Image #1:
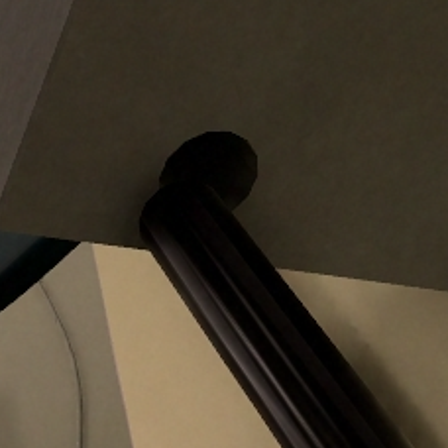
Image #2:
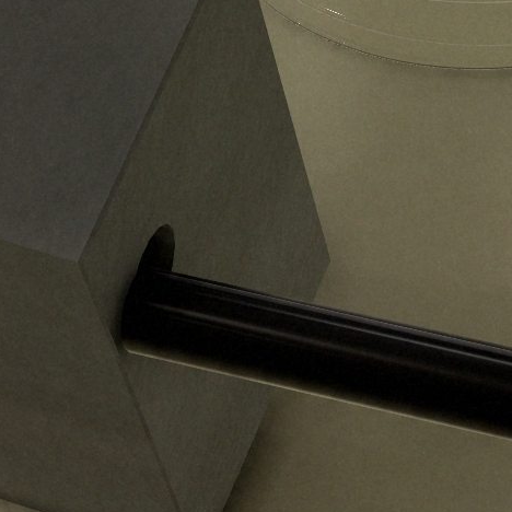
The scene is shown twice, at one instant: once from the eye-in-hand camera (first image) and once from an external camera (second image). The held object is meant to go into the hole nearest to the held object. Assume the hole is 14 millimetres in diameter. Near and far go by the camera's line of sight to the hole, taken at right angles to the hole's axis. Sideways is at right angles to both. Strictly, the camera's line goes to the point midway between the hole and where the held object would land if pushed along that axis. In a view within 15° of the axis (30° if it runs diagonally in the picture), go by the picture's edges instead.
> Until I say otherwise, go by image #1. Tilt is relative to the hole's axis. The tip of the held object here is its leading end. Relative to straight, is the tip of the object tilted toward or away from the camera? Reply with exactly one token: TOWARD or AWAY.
AWAY

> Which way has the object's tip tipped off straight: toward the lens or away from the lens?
Away from the lens, by 4°.

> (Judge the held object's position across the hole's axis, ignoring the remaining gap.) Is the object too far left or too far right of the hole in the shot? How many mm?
Left, 6.1 mm

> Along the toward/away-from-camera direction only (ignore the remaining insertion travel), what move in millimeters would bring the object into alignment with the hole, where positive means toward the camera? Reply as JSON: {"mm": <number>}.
{"mm": 2.2}

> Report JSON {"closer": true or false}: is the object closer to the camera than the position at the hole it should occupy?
{"closer": false}

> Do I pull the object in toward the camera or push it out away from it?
Pull it in toward the camera, 2.2 mm.
